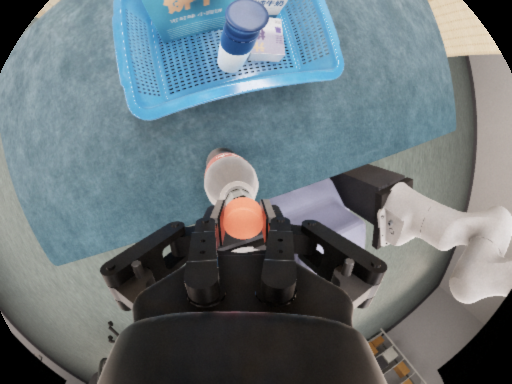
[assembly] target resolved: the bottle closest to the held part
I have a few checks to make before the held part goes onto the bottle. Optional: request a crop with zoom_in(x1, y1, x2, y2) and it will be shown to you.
zoom_in(190, 170, 290, 270)
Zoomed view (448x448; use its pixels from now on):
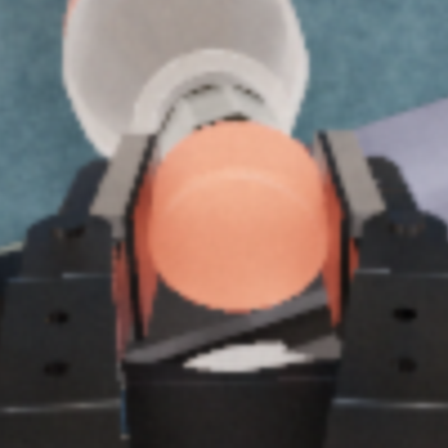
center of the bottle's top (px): (230, 168)
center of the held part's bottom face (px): (237, 188)
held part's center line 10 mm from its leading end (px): (238, 223)
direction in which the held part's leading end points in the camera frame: [-0.07, -0.50, 0.86]
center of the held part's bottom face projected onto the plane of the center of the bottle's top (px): (233, 177)
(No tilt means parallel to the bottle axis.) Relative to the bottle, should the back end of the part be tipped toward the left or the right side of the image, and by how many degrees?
Toward the right side, 12 degrees
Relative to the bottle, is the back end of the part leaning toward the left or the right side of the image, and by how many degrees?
Toward the left side, 12 degrees
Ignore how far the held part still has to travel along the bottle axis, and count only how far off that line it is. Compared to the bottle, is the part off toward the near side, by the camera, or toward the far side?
Toward the far side, 1.8 mm.
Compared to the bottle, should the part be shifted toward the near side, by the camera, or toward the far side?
Toward the near side, 1.8 mm.
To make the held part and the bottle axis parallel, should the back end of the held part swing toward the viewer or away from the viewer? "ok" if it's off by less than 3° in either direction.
toward
